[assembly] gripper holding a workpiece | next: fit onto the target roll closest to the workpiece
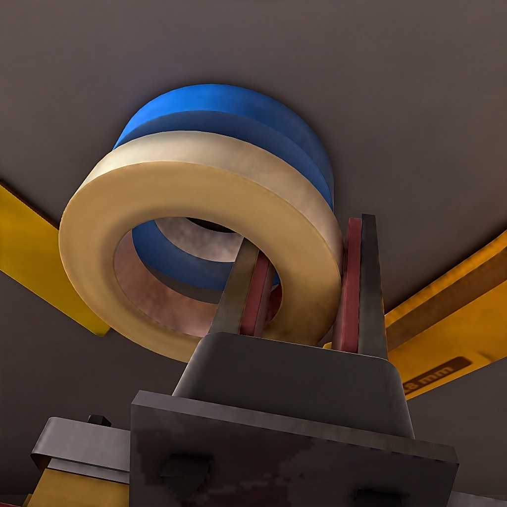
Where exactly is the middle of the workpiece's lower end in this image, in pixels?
(209, 250)
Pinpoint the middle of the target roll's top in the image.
(216, 215)
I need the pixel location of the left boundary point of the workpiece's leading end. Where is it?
(79, 211)
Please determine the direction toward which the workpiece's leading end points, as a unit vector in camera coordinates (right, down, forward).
[0.17, -0.67, 0.72]
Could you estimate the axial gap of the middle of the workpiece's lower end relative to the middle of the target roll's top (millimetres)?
20
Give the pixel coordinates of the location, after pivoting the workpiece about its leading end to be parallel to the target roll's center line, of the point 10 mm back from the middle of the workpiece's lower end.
(202, 277)
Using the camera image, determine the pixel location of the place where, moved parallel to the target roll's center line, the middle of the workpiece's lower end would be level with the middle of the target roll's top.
(220, 204)
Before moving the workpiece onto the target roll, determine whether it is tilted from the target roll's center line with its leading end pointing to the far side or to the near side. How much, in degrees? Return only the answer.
1 degree to the far side
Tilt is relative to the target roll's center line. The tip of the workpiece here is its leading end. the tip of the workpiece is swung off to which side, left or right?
right
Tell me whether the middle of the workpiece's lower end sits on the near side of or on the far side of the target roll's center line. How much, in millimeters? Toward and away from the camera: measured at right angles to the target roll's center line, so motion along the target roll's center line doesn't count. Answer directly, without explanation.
5 mm to the near side
